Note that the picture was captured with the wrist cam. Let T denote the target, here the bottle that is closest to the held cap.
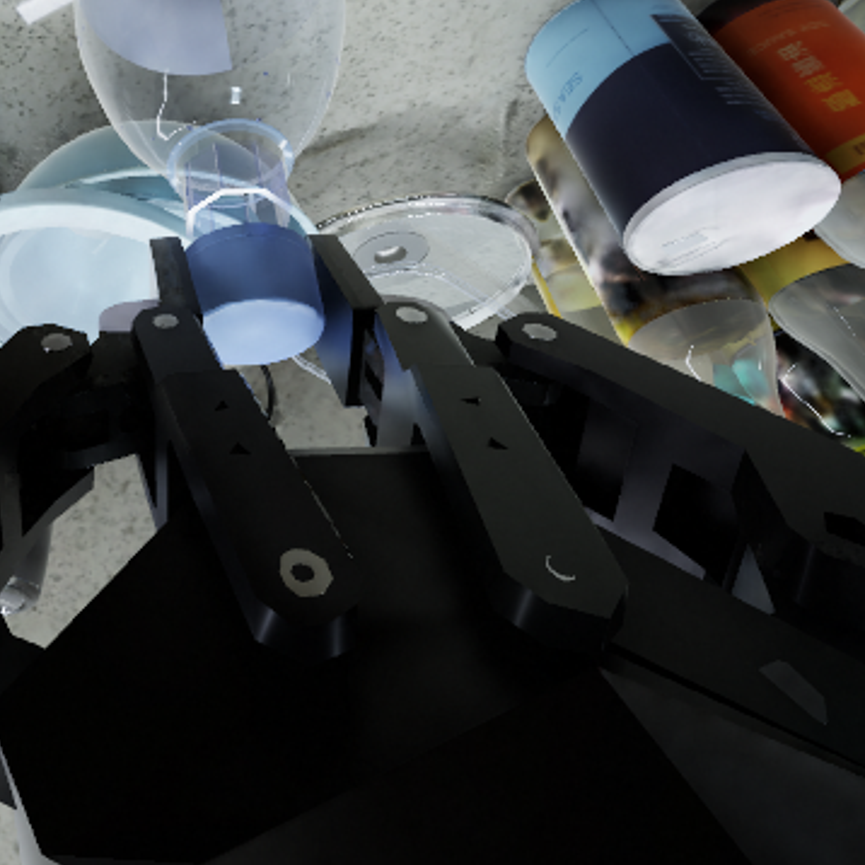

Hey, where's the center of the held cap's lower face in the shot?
(244, 262)

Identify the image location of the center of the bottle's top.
(238, 222)

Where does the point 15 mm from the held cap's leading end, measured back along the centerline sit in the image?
(253, 320)

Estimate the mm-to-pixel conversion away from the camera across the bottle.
2.7

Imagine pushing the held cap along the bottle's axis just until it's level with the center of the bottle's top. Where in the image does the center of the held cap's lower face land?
(240, 237)

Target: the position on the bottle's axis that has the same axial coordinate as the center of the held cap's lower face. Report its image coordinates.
(241, 248)

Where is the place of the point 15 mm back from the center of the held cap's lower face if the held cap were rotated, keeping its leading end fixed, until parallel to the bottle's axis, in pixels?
(252, 319)

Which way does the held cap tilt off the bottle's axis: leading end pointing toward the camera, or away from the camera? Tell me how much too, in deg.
Toward, 1 degree

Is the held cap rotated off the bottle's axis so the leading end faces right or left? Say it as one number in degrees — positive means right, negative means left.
0

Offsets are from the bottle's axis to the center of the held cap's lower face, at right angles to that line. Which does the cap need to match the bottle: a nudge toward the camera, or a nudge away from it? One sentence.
It needs a nudge toward the camera.

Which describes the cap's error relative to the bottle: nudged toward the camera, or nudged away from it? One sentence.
It's nudged away from the camera.
